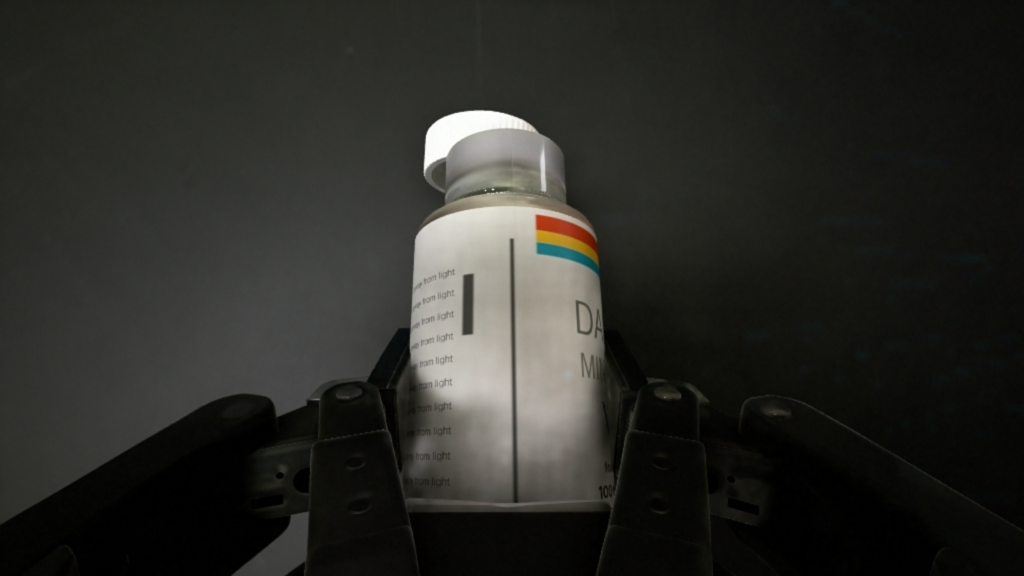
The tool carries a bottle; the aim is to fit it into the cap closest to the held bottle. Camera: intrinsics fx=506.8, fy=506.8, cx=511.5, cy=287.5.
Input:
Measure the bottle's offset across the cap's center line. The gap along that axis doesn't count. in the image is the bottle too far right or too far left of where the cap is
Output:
too far right

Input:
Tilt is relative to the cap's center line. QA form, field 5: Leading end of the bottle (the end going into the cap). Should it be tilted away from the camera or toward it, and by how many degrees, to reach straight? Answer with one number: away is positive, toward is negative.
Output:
-7°

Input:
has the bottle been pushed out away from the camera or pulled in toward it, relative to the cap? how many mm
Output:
pulled in toward the camera, 21 mm

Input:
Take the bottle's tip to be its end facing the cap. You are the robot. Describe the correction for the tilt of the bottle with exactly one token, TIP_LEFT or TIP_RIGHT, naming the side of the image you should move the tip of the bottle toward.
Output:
TIP_RIGHT

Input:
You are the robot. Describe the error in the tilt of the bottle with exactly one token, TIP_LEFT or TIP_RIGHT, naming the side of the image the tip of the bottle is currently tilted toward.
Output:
TIP_LEFT

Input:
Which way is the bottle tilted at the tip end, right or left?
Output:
Left
